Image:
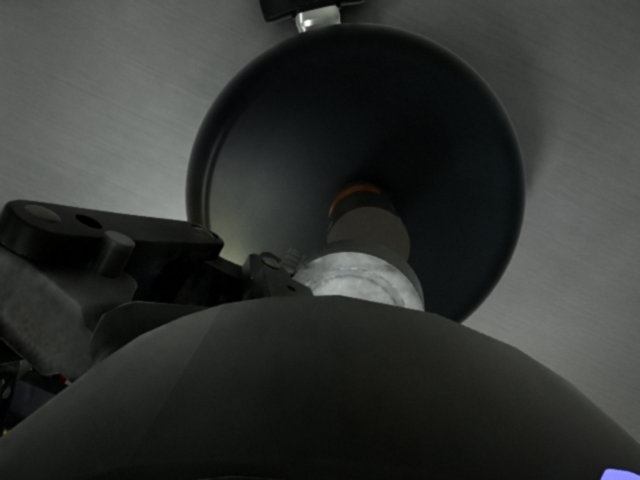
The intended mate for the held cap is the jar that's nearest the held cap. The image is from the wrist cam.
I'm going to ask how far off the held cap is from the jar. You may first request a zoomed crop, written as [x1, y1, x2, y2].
[120, 70, 470, 420]
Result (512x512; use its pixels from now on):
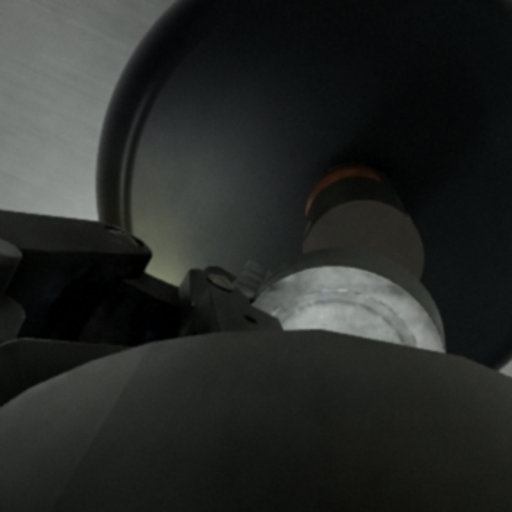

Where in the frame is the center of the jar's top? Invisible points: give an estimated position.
[363, 260]

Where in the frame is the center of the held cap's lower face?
[342, 343]

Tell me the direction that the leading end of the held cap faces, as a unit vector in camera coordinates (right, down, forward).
[0.15, -0.28, 0.95]

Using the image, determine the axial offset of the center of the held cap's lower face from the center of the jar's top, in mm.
100.6 mm

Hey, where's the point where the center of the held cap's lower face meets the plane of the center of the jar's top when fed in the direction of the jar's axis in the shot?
[336, 229]

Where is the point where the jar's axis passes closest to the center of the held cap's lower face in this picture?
[385, 390]

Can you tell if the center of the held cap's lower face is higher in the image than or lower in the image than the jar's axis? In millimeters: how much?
higher, 10.1 mm
